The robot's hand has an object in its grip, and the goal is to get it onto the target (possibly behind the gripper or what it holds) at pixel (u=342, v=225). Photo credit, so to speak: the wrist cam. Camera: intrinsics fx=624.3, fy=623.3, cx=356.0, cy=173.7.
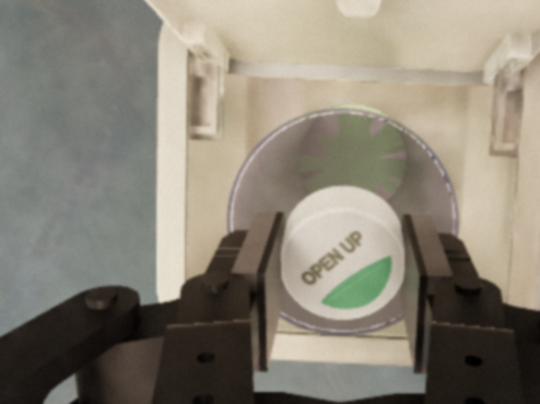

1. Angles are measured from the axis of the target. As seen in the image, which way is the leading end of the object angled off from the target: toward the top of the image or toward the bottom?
top
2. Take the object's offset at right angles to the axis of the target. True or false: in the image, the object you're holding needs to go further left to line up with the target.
True
